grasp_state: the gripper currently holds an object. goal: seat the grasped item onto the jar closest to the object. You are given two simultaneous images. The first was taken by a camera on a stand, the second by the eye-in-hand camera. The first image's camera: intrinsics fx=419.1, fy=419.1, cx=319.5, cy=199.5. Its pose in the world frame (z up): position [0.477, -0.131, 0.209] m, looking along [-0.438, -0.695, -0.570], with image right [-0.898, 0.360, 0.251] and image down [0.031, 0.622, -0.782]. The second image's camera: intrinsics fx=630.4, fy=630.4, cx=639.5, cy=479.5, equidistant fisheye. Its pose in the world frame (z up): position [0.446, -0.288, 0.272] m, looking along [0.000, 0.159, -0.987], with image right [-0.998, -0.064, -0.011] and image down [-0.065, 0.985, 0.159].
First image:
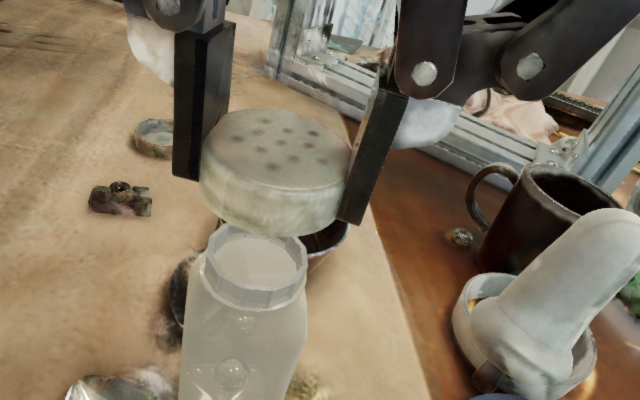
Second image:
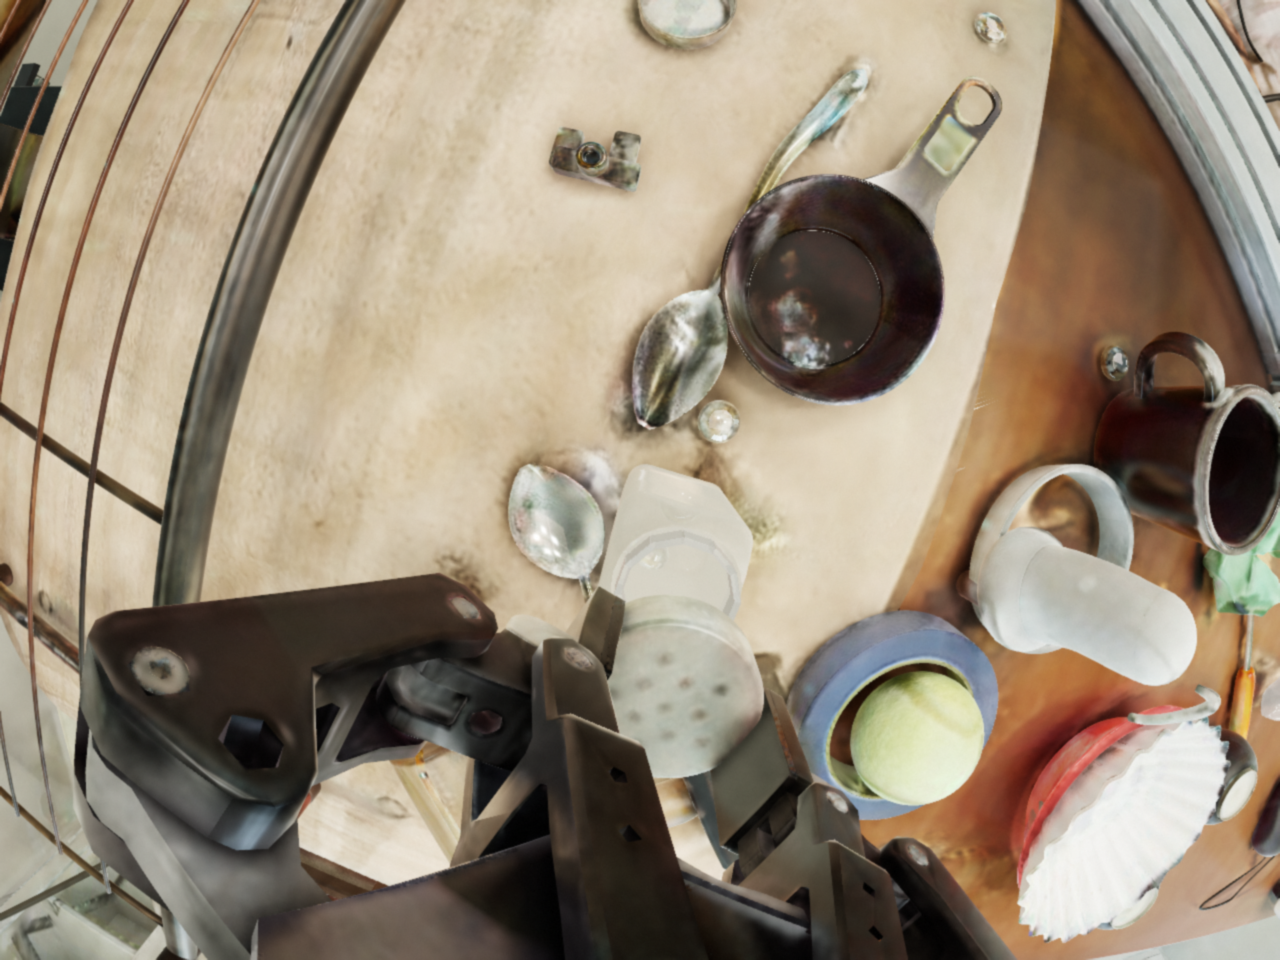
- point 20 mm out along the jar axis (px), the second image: (681, 626)
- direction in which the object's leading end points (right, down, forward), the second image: [0.03, -0.17, 0.98]
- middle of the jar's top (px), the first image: (258, 251)
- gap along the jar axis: 31.9 mm
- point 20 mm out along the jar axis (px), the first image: (269, 206)
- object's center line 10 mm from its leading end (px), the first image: (278, 161)

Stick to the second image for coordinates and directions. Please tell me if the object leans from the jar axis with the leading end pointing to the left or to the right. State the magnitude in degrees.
1° right
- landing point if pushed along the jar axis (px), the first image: (254, 267)
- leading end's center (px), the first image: (272, 190)
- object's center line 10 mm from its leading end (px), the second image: (667, 693)
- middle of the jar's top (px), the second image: (678, 598)

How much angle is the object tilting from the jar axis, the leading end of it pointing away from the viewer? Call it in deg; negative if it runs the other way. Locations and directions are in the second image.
-1
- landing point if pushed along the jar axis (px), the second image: (663, 621)
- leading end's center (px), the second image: (667, 672)

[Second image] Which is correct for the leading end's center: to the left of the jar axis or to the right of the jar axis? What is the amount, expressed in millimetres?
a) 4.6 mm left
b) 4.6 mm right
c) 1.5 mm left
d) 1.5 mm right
a

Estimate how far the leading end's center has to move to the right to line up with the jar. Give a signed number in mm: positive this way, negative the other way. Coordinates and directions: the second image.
4.6

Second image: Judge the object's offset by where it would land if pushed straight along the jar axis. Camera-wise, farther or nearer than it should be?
Farther

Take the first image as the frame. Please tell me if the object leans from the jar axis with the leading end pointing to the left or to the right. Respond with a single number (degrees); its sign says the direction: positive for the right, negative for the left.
1

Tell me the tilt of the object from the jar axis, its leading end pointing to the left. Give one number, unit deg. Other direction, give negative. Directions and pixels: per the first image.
-1
